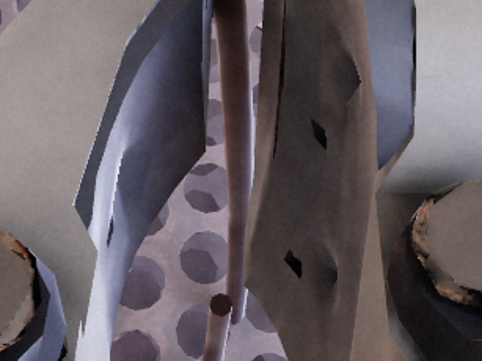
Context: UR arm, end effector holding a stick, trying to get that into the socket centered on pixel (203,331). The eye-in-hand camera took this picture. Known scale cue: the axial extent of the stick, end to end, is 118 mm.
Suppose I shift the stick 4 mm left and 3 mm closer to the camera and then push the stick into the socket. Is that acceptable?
No. Swing the stick's top 5° right, pivoting on its lower end. Then make that move, and push it straight in.
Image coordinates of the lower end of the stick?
(234, 314)
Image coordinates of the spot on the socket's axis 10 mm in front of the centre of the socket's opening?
(207, 310)
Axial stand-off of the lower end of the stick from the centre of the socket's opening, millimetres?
1 mm
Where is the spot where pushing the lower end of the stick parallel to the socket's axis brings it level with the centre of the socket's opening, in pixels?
(233, 317)
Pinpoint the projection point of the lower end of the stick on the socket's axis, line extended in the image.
(203, 329)
